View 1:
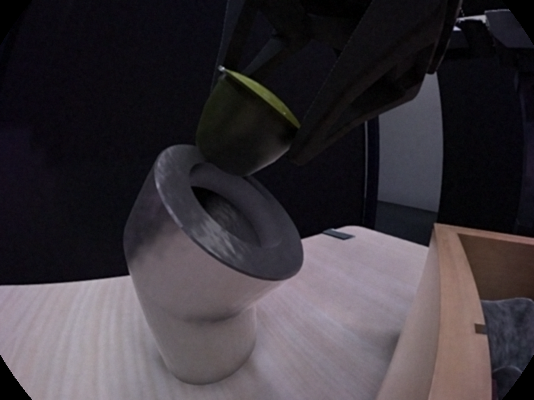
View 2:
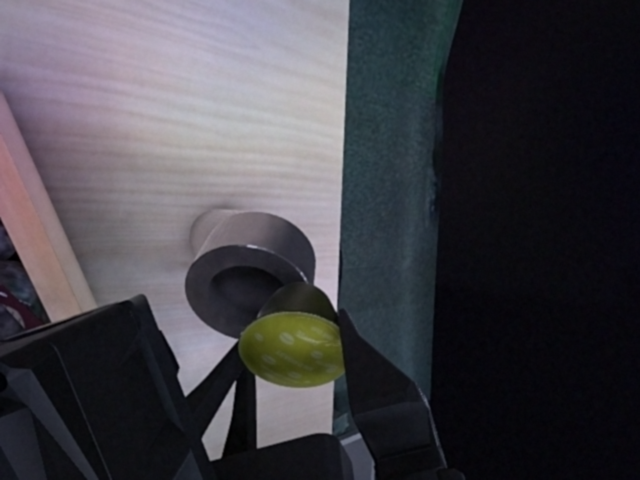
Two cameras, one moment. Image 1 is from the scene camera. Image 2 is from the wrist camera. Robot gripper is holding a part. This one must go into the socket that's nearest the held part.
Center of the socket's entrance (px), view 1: [239, 200]
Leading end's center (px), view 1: [219, 158]
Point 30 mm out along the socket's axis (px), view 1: [291, 142]
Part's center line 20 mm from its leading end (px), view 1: [245, 126]
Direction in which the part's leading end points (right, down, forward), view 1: [-0.65, 0.69, 0.32]
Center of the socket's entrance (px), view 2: [248, 298]
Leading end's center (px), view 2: [301, 301]
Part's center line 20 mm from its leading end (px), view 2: [298, 329]
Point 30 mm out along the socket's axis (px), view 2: [234, 341]
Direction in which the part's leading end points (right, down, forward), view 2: [0.03, -0.55, 0.84]
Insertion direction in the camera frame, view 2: [0.04, -0.53, 0.84]
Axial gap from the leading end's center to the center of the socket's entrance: 0 mm
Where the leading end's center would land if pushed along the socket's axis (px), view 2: [301, 300]
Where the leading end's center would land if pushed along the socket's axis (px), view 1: [219, 158]

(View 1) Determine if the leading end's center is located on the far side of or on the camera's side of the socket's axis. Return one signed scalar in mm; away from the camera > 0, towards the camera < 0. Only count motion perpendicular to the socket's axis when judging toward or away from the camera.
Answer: 23

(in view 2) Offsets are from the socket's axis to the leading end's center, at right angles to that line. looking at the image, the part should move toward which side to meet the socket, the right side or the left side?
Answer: the left side

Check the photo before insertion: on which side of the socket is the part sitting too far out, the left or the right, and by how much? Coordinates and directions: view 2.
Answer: The right, 29 mm
